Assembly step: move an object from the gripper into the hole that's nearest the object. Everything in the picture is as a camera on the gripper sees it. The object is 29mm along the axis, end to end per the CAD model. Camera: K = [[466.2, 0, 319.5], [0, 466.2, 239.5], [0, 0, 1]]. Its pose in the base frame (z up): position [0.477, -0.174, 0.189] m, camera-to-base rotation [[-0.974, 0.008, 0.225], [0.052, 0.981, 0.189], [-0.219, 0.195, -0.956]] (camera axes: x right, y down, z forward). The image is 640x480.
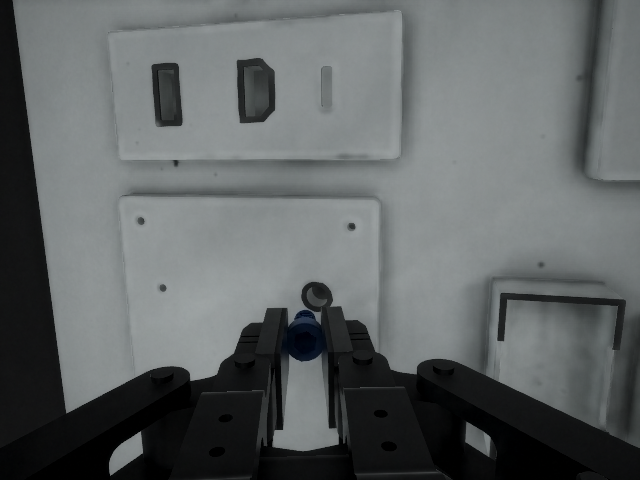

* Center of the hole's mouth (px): (316, 296)
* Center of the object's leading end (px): (305, 319)
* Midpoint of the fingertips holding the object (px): (304, 343)
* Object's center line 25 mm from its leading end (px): (304, 339)
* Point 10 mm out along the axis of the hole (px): (310, 305)
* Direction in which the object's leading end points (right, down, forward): [-0.03, -0.09, 1.00]
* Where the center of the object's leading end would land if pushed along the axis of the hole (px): (312, 309)

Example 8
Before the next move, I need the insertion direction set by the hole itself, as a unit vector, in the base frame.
[0.00, 0.00, -1.00]

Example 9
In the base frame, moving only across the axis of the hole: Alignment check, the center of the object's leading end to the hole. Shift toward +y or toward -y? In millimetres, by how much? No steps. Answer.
-y, 5.5 mm

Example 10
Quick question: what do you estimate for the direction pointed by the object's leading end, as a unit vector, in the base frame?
[0.25, 0.10, -0.96]

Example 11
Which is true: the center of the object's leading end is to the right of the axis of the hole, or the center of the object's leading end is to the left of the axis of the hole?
Left

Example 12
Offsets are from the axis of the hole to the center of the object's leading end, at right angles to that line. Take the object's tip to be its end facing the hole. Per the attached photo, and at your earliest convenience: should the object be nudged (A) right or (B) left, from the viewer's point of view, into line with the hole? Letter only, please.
A

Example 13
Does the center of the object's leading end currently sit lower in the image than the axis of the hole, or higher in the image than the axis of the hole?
Lower

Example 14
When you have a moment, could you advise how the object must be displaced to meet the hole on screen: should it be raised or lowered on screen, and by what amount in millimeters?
Raised, 5.6 mm

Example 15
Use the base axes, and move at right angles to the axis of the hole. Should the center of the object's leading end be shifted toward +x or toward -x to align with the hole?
-x

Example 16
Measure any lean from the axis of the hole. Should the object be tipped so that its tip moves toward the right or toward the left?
Its tip should move toward the right.

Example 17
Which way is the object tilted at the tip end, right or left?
Left

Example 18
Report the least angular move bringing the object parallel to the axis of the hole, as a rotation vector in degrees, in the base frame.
[-6, 15, 0]

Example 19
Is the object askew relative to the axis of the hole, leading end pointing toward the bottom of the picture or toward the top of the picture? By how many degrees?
Down, 7 deg
